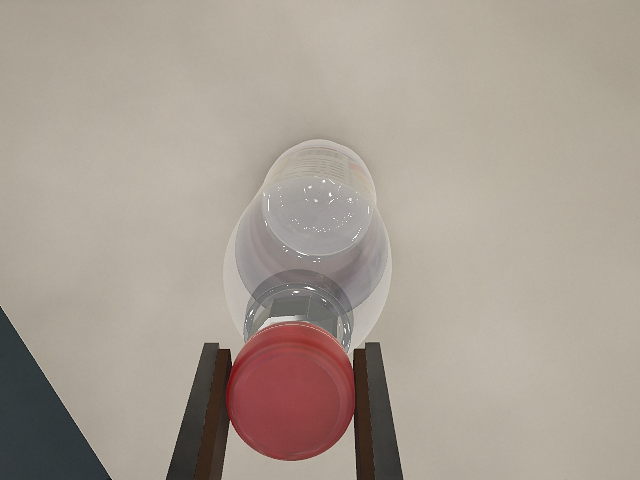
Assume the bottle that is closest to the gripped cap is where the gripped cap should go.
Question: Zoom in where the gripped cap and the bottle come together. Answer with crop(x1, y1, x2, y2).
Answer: crop(220, 260, 440, 480)
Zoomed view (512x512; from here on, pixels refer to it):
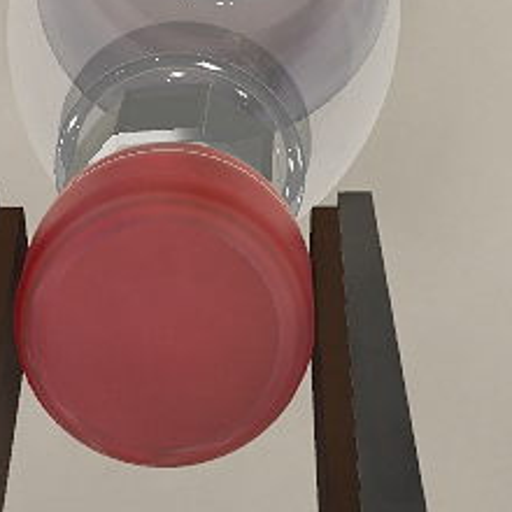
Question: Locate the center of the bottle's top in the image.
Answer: (170,229)
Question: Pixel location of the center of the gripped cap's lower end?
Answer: (170,274)
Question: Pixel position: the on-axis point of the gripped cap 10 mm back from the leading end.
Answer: (166,306)
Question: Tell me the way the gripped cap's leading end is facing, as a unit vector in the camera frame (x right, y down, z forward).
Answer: [0.00, -0.14, 0.99]
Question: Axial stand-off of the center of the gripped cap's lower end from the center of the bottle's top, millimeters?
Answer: 4.6 mm
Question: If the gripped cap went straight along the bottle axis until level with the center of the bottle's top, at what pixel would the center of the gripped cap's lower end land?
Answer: (173,255)
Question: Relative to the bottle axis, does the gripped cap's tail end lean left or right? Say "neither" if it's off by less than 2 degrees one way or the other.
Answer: neither
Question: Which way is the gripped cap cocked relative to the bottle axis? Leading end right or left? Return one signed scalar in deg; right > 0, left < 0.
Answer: -1
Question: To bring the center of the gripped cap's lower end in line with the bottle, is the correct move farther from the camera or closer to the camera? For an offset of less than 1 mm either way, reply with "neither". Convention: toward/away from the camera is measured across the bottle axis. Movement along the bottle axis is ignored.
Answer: closer
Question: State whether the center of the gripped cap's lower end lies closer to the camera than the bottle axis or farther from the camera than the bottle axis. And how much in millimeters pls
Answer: 3.3 mm farther
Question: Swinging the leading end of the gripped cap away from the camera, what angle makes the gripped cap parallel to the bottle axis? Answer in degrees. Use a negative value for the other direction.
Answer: -9
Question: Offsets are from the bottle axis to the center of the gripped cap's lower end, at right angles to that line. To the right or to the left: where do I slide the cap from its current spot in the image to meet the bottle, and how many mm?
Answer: To the left, 0.8 mm
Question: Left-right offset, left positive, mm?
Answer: -0.8 mm
